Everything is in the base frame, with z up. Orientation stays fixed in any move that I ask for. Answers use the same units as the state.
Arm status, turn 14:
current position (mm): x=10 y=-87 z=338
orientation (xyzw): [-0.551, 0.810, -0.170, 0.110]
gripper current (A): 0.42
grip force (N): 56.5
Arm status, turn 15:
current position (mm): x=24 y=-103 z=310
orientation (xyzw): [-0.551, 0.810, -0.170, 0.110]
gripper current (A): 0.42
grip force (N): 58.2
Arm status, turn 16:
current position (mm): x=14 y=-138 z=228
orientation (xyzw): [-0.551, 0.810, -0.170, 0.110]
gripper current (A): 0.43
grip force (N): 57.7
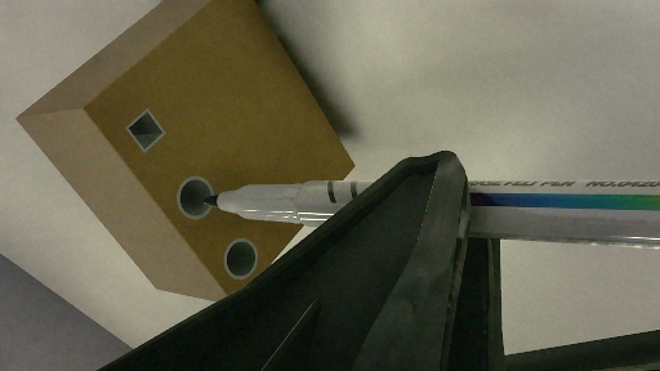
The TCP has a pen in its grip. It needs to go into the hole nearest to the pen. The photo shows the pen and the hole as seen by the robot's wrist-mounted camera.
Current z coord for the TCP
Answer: 228
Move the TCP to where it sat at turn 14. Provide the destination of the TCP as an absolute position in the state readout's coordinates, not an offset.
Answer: x=10 y=-87 z=338
